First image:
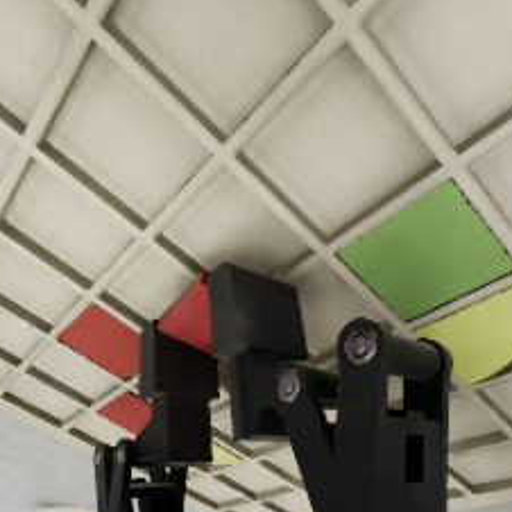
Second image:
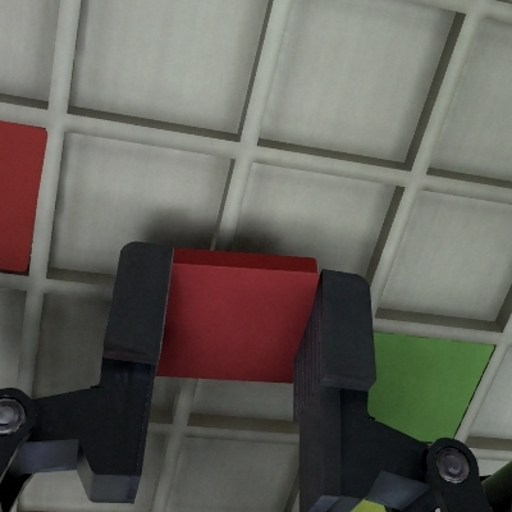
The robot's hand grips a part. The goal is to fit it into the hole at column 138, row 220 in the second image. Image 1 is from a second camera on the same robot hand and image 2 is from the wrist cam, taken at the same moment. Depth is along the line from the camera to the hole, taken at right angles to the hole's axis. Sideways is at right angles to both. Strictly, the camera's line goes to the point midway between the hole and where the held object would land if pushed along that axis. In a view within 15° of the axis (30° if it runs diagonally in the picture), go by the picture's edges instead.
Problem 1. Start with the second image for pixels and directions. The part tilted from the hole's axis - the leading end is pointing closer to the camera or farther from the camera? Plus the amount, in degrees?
9 deg closer

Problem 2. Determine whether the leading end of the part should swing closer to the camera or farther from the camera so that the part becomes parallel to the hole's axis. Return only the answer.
Farther

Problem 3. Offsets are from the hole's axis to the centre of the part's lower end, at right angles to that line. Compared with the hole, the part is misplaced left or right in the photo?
Right

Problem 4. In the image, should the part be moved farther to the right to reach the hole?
No

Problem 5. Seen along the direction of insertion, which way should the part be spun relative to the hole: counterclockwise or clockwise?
It should be spun clockwise.

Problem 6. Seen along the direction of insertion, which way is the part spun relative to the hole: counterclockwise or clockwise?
It's spun counterclockwise.

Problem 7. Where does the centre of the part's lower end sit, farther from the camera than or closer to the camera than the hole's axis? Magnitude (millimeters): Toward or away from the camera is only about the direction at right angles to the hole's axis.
14.7 mm farther

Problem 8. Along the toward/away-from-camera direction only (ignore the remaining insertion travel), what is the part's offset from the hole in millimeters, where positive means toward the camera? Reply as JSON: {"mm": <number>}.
{"mm": -14.7}

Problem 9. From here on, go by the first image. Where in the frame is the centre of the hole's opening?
[162, 304]

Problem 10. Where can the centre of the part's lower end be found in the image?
[225, 319]

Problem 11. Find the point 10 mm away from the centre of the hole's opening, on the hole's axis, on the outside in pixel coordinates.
[148, 331]

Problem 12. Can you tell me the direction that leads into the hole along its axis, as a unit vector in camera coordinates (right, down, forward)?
[0.18, -0.70, 0.69]

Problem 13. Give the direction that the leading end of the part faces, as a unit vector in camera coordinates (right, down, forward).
[0.09, -0.82, 0.56]

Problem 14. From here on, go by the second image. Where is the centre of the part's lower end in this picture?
[228, 311]

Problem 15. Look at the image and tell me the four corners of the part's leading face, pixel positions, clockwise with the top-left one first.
[152, 246], [318, 258], [295, 367], [148, 359]

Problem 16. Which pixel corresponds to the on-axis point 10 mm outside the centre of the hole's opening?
[138, 252]

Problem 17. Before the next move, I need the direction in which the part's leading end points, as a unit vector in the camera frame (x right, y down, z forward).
[-0.03, -0.60, 0.80]

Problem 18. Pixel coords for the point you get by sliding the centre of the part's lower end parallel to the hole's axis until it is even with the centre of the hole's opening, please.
[224, 287]

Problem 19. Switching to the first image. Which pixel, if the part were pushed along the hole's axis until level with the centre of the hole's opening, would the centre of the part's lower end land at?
[231, 299]
